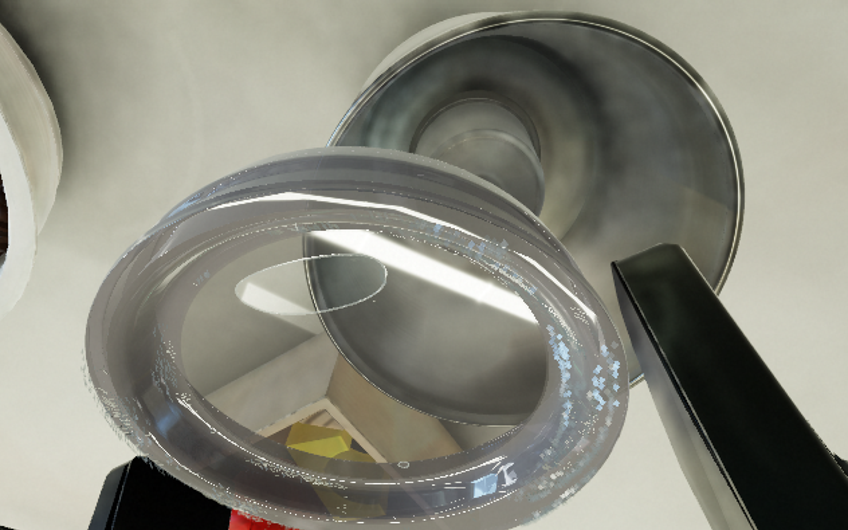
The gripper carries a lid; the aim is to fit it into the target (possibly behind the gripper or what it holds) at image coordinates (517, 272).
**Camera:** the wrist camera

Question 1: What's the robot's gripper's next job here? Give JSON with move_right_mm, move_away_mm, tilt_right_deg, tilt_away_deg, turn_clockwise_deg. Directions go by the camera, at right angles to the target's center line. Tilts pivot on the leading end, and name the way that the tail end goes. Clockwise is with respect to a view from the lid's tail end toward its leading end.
{"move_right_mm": 27.2, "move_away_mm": -9.7, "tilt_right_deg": 0, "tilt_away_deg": -10, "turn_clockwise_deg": 0}
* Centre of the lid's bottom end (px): [372, 356]
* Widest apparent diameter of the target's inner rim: 436 px
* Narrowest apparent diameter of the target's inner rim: 381 px
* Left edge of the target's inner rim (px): [313, 285]
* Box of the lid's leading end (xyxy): [150, 142, 584, 464]
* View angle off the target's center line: 27°
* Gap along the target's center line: 10.5 mm
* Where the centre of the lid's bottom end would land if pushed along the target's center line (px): [378, 325]
